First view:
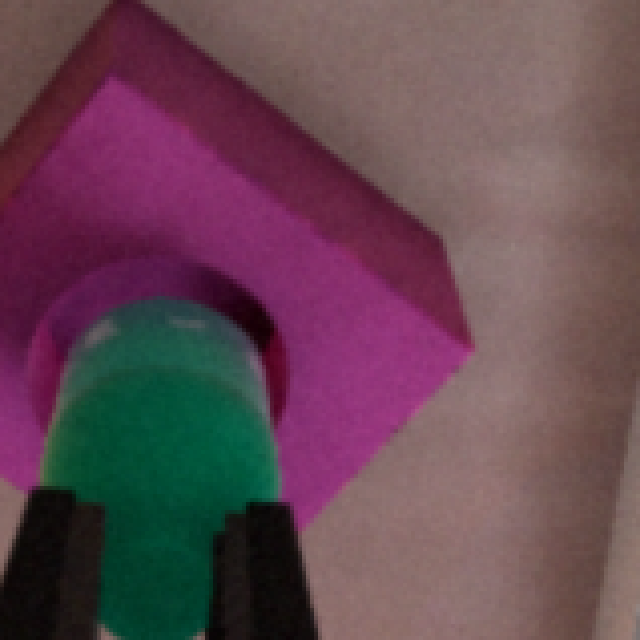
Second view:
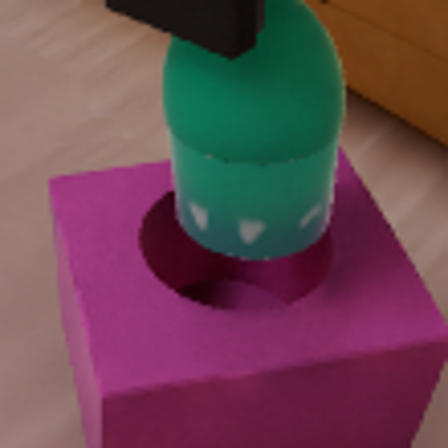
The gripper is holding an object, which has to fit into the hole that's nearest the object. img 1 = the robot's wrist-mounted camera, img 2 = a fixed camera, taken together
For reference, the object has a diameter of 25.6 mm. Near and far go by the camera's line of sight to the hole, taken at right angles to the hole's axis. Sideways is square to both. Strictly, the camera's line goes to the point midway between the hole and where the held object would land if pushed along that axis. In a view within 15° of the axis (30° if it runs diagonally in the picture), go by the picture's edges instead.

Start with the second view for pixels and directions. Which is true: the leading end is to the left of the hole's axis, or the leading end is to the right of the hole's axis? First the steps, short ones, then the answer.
Leading end at (253, 212), hole at (236, 239)
Gap along the axis ≈ 7.8 mm
Pushed straight in, it lands at (249, 250)
Its miss has a component of 14.0 px right
Scale that way ≈ 6.22 px/mm
Offset = 14.0 / 6.22 = 2.3 mm
Answer: Right
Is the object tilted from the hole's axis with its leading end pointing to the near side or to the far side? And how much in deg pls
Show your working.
If it were straight, the object would be seen about 50° from end-on
It's seen about 53° from end-on
Its tail end leans 53 - 50 = 3° to the far side, so its leading end points to the near side
Answer: 3° to the near side
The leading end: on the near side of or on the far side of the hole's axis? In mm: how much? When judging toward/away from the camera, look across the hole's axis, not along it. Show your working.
The second view: leading end at (253, 212), hole at (236, 239)
The first view: leading end at (163, 385), hole at (157, 380)
Let g be the gap along the axis, d the offset away from the second view's camera, and s the offset to the right in the second view
s ≈ 2.2 mm
In the second view it looks 4.3 mm out along the axis: 0.75 g + 0.66 d - 0.01 s = 4.3
In the first view it looks 0.8 mm across the axis (right is positive): -0.84 d - 0.54 s = 0.8
Solving: g = 7.8 mm, d = -2.4 mm
Answer: 2.4 mm to the near side
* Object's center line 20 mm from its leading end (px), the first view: (159, 480)
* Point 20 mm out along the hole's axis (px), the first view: (153, 459)
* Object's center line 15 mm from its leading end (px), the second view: (253, 126)
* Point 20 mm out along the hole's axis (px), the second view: (244, 135)
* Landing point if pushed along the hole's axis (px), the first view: (164, 356)
